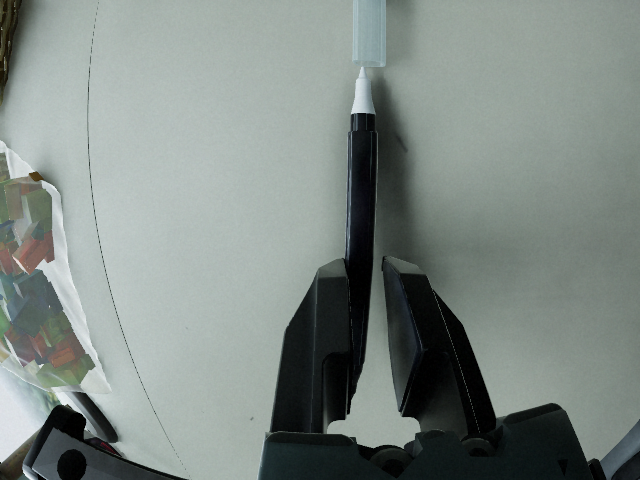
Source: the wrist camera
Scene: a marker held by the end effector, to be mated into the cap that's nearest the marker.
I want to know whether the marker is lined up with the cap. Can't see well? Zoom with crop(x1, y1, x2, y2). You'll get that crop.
crop(320, 40, 430, 150)
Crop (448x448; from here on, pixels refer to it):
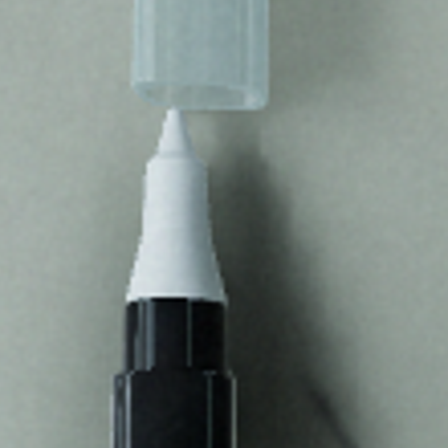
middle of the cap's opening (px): (200, 96)
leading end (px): (175, 106)
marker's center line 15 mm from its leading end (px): (176, 277)
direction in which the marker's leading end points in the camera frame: [0.01, -0.97, -0.23]
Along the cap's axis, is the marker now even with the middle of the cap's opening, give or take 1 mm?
yes
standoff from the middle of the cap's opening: 0.5 mm
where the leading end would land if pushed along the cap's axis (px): (175, 100)
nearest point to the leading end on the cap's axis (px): (200, 102)
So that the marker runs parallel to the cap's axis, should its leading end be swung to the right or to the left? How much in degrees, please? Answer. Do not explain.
2° right
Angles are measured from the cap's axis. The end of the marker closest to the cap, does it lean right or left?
It leans left.
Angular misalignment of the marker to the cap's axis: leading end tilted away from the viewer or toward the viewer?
away
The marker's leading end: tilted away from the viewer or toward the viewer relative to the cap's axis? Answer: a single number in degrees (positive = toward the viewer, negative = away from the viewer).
-8
